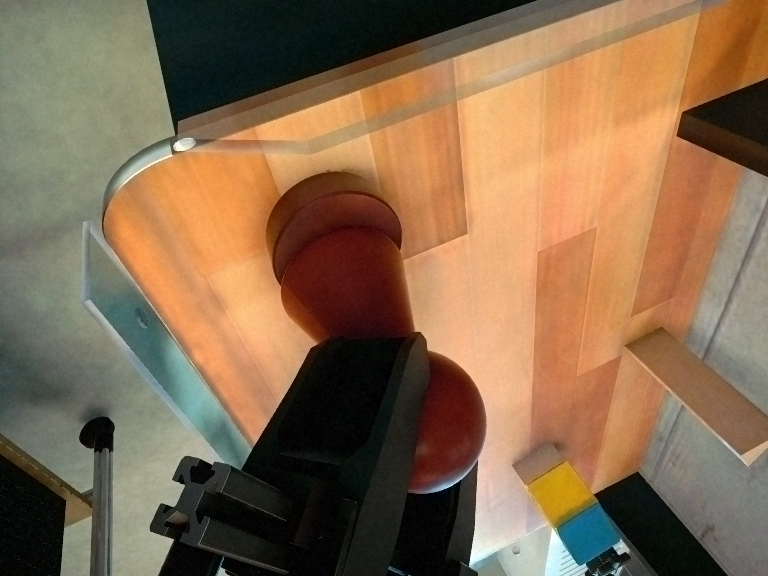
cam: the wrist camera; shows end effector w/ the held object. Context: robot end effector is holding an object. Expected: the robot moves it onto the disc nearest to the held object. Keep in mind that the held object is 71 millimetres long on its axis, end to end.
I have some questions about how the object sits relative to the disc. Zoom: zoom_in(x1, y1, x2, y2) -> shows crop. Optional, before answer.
zoom_in(130, 120, 550, 540)
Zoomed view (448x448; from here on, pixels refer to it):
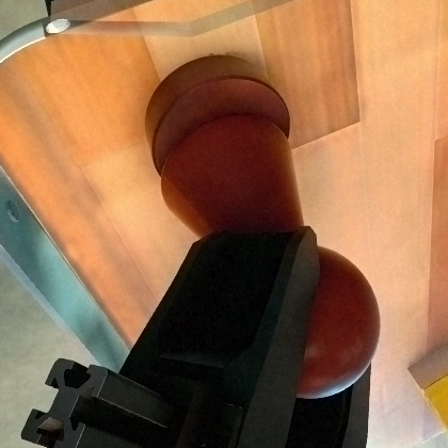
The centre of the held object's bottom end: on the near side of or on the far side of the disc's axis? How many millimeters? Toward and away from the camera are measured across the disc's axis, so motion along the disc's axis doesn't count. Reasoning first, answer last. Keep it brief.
Leading end at [227, 172], disc at [225, 143]
Gap along the axis ≈ 0.5 mm
Pushed straight on, it lands at [227, 171]
Its miss has a component of 25.1 px to the far side
Scale that way ≈ 2.72 px/mm
Offset = 25.1 / 2.72 = 9.2 mm
Final answer: 9.2 mm to the far side
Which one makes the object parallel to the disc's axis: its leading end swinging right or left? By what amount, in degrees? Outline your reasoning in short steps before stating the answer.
Leading end at [227, 172]
50 mm back along its center line: [298, 303]
If it were straight, that would be at [299, 304]
The difference has a component of 0.8 px left
At about 4.54 px/mm, that's 0.8 / 4.54 = 0.2 mm
Its rear end leans asin(0.2 / 50) = 0° that way
Final answer: 0°
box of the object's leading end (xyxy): [159, 112, 289, 224]
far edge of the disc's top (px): [250, 189]
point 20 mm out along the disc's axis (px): [250, 187]
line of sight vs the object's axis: 41°
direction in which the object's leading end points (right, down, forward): [-0.37, -0.59, 0.72]
